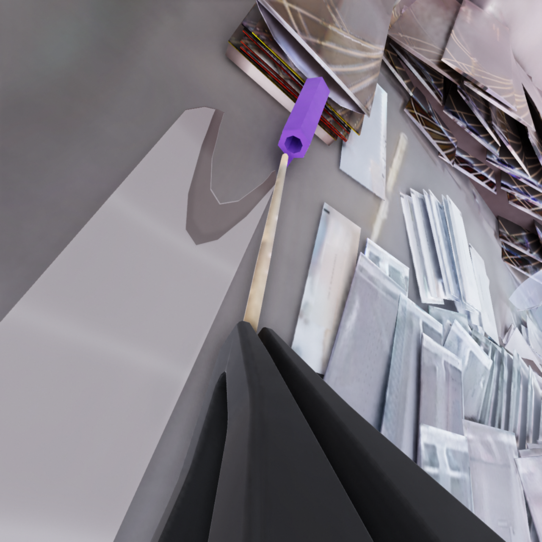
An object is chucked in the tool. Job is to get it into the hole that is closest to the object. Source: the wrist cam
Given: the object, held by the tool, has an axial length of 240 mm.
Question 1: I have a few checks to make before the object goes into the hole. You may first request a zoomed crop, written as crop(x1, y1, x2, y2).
crop(220, 110, 320, 210)
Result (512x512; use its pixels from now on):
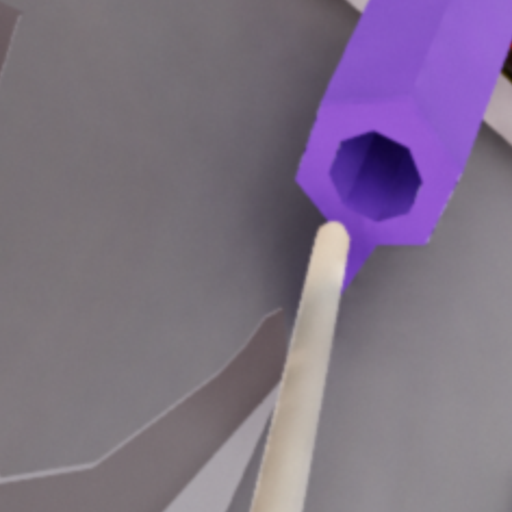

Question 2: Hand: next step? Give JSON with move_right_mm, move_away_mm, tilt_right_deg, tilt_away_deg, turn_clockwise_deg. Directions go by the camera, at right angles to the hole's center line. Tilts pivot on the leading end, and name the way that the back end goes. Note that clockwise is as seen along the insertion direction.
{"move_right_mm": 1.5, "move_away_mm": -4.8, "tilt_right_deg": -8, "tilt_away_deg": 2, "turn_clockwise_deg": 0}
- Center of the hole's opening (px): (375, 178)
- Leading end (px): (334, 230)
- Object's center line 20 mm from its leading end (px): (301, 389)
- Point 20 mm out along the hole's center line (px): (310, 330)
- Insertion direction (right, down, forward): [0.31, -0.86, 0.40]
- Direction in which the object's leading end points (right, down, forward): [0.17, -0.90, 0.41]
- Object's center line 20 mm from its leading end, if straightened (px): (268, 383)
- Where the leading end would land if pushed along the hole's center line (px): (342, 212)
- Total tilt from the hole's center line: 8.4°
